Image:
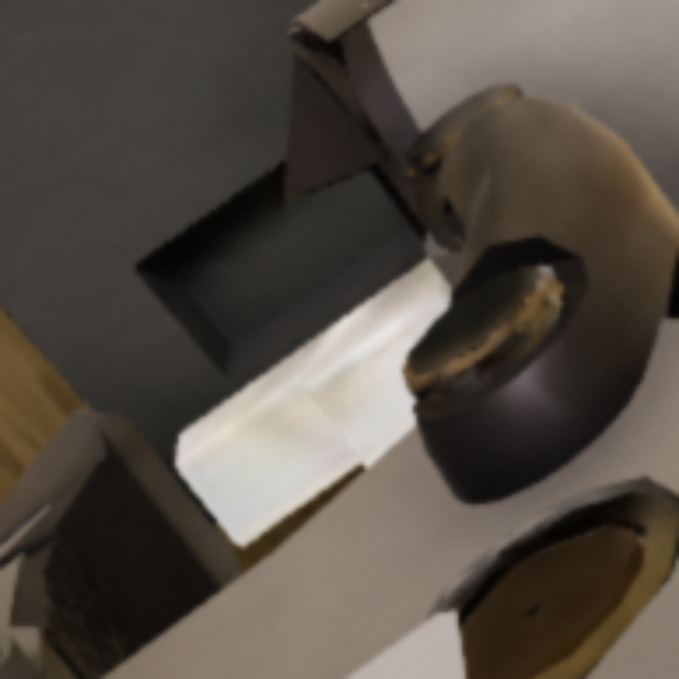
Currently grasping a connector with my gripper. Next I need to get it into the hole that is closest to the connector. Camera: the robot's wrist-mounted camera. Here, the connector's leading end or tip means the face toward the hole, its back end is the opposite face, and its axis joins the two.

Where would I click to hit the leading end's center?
x=336, y=385
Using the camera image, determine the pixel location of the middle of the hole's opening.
x=324, y=225
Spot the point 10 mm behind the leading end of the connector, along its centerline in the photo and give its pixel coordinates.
x=340, y=435
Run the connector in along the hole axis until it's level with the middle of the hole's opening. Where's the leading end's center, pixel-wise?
x=338, y=352
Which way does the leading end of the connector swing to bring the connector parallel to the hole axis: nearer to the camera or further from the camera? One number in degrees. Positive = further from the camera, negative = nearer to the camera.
-7
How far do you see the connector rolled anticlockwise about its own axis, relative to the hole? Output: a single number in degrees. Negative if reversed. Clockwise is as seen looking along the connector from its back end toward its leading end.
-1
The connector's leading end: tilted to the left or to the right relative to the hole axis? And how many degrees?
left, 2°
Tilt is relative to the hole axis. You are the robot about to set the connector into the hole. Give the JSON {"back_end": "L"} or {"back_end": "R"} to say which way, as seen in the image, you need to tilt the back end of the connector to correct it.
{"back_end": "L"}
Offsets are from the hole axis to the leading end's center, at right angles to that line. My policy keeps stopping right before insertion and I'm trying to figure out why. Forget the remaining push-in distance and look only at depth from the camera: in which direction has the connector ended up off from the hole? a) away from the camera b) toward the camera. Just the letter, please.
a
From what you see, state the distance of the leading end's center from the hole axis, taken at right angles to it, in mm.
12 mm
